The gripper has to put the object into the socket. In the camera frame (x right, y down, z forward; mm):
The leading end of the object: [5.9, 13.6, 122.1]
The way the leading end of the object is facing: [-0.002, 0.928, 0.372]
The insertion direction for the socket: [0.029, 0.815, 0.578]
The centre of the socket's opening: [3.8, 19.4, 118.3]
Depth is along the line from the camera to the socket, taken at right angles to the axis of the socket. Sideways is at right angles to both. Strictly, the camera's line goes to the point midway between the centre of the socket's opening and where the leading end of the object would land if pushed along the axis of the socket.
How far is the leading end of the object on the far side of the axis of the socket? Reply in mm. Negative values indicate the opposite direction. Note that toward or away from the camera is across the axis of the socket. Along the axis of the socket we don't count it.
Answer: 7
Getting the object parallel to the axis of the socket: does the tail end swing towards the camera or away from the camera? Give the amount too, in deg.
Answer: Towards, 14 deg
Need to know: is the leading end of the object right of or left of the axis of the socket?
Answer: Right
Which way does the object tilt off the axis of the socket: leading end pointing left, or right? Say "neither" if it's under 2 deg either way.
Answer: neither
